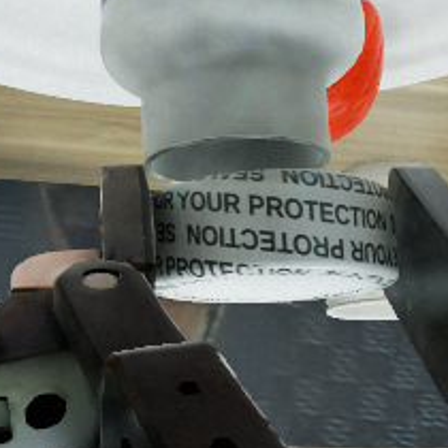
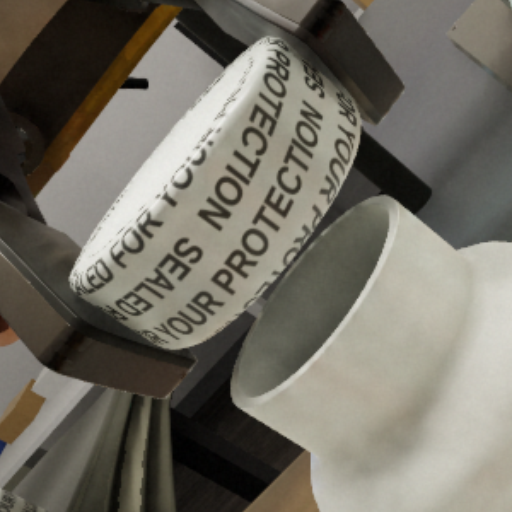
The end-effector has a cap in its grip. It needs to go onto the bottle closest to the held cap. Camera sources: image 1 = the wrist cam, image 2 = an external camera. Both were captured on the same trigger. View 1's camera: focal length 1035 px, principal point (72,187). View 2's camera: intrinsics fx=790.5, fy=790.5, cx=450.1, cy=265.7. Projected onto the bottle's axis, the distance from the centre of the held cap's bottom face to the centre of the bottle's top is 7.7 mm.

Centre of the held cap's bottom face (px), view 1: (265,195)
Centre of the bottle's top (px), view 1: (235,164)
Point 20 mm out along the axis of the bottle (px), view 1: (241,278)
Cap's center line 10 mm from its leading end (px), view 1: (268,256)
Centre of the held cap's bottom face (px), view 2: (267,228)
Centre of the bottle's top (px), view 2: (310,295)
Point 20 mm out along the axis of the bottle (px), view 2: (174,197)
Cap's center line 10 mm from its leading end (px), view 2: (203,180)
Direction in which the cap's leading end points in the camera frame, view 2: [0.69, 0.58, 0.43]
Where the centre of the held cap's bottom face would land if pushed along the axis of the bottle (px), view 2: (313,262)
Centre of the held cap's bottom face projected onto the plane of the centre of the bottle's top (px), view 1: (262,150)
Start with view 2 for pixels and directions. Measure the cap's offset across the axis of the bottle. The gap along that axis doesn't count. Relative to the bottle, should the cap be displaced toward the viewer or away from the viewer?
Toward the viewer
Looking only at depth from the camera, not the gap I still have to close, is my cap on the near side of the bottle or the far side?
It's on the far side.
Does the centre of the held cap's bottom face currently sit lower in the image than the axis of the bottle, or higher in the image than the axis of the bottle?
Higher
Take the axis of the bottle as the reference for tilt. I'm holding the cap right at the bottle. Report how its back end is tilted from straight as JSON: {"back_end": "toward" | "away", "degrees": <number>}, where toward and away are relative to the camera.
{"back_end": "toward", "degrees": 2}
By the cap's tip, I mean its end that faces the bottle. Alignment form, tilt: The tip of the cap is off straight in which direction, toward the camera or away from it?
The tip is off straight by 2° away from the camera.
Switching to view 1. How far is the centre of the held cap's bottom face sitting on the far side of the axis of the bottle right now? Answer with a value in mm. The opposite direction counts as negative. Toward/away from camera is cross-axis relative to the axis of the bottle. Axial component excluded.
-7.5
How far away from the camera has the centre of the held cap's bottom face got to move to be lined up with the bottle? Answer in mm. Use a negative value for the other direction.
7.5
